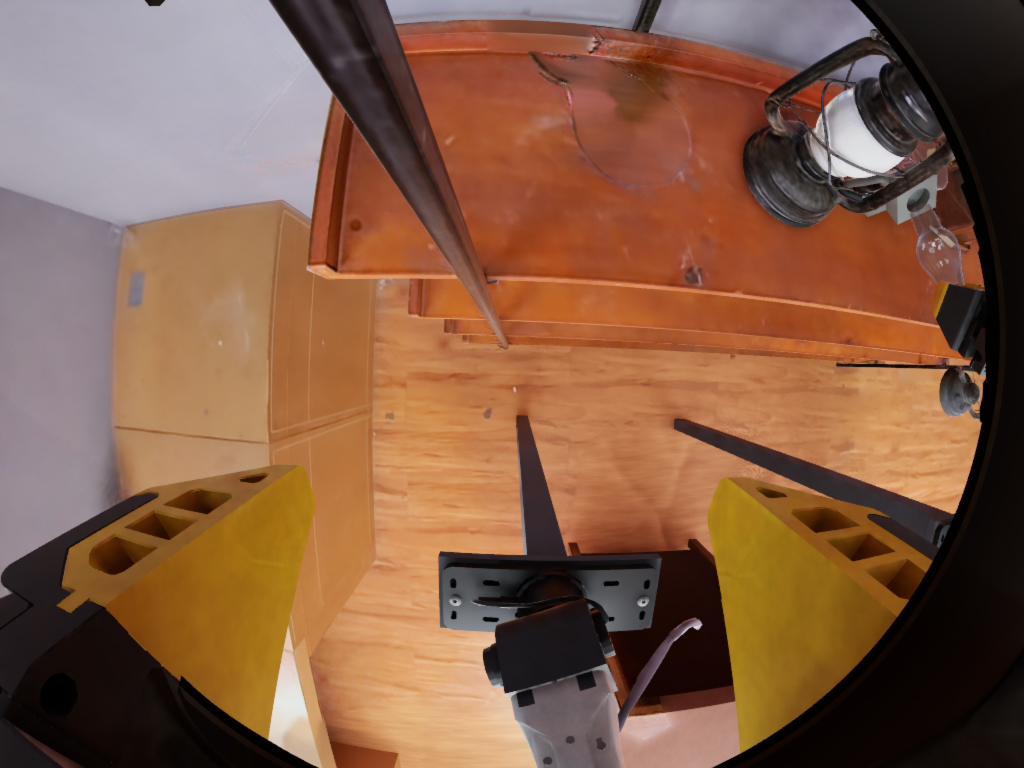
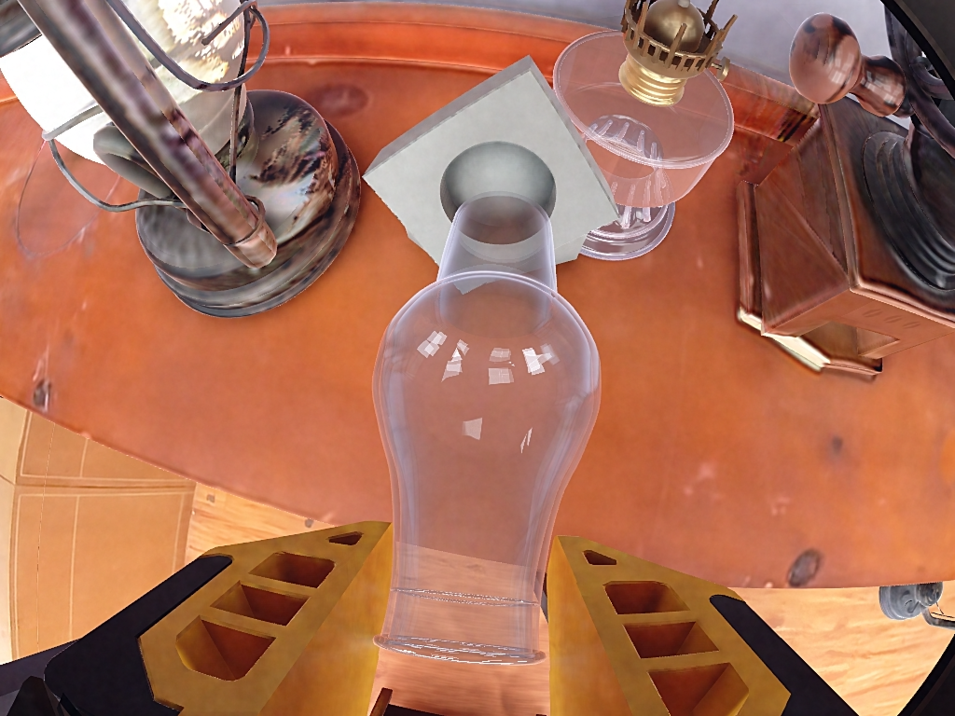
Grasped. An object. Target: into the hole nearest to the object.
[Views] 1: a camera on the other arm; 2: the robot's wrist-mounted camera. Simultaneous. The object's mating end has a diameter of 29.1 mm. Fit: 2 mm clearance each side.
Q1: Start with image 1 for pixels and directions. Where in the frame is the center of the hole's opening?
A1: (918,200)

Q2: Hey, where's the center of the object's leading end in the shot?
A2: (920,210)

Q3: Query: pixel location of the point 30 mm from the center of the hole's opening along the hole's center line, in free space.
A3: (934,220)

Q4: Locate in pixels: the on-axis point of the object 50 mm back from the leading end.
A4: (939,252)

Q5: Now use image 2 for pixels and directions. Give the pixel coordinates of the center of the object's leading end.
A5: (501,229)

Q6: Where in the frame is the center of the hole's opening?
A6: (497,195)

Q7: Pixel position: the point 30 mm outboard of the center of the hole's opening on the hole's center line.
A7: (492,250)

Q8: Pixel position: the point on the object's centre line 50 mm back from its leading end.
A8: (487,388)

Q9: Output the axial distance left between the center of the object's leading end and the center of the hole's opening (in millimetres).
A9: 7 mm

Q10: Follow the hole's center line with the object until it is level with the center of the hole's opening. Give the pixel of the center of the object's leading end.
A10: (502,216)

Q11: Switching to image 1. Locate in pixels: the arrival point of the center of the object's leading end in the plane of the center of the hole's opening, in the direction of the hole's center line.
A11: (916,205)

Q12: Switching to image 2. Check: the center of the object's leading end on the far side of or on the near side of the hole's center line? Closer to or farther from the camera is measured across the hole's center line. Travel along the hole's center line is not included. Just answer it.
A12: far side

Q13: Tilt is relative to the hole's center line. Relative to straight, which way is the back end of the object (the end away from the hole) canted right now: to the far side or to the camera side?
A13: Far side
